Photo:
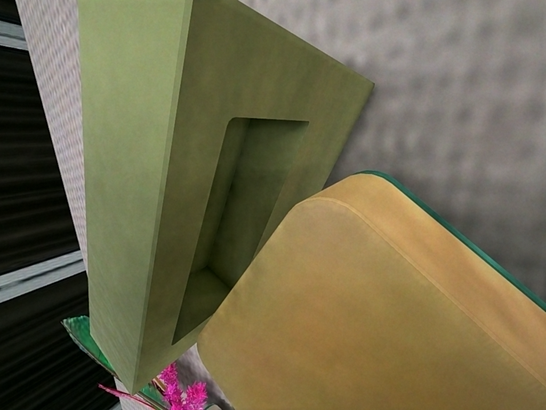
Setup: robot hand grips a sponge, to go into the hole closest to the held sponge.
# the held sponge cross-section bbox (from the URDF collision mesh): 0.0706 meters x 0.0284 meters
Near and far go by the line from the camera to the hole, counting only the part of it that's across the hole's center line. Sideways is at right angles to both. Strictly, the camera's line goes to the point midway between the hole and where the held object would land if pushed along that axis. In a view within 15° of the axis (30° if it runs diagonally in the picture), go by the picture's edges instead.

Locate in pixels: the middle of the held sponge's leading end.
(265,263)
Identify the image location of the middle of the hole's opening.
(234,242)
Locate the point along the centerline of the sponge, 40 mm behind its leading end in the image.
(382,392)
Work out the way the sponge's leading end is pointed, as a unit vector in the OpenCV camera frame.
[-0.68, -0.68, 0.27]
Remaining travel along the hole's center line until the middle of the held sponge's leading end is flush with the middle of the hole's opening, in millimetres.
10.7 mm
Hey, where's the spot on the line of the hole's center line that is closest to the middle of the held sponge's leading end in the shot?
(262,266)
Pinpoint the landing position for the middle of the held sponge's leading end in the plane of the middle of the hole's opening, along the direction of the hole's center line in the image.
(237,240)
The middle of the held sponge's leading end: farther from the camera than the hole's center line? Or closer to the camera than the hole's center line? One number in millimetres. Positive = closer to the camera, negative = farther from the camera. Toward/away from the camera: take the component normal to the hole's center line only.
-0.3
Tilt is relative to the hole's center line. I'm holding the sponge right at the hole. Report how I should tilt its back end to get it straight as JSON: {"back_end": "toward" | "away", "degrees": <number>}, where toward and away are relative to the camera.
{"back_end": "toward", "degrees": 8}
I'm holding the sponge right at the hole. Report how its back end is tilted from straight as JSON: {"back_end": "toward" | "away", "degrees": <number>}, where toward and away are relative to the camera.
{"back_end": "away", "degrees": 8}
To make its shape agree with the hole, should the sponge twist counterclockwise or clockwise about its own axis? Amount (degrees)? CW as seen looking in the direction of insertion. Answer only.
Clockwise, 2 degrees
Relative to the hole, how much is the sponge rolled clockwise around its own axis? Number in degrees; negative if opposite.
-2
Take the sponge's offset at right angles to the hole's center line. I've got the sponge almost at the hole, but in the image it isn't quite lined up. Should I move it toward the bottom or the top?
bottom
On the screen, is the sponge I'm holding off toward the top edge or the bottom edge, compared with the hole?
top
